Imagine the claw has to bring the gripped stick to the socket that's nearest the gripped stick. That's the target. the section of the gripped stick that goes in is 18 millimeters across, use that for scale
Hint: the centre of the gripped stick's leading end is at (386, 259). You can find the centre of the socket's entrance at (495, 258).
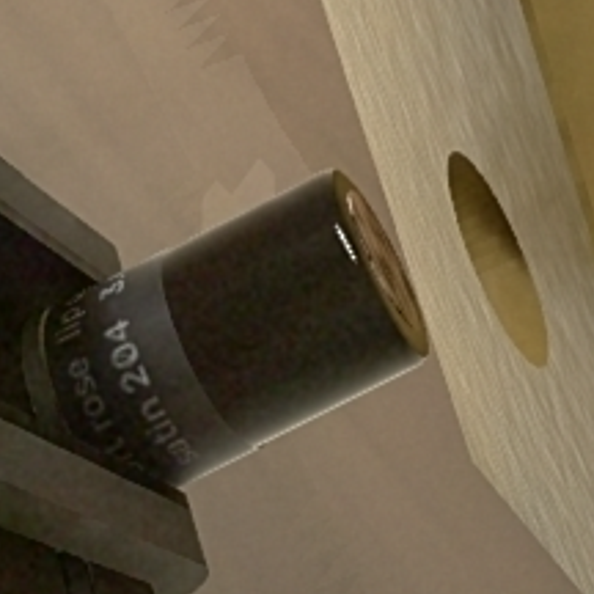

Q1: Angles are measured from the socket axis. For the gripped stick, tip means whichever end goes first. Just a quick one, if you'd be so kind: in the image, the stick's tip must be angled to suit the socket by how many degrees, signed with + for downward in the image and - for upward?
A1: +4°

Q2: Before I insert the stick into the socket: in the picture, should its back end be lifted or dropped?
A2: Lifted

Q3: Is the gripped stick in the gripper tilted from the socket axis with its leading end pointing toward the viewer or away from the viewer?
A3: Toward

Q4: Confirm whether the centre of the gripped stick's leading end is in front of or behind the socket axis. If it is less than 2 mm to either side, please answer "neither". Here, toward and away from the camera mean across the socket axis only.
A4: In front

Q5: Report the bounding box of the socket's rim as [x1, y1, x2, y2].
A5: [446, 151, 548, 368]

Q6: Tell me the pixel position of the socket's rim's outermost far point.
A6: (473, 267)

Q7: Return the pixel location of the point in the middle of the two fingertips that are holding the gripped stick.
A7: (26, 441)

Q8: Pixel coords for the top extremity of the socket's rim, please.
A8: (451, 151)

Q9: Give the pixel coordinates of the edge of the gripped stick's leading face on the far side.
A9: (400, 252)

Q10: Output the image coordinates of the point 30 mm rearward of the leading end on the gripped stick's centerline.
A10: (74, 417)

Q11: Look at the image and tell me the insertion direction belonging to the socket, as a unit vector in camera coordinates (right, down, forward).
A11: [0.91, -0.34, 0.25]

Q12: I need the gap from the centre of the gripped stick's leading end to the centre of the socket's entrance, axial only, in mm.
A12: 10 mm

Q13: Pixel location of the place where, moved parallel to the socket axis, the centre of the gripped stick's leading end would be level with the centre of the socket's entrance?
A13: (489, 216)
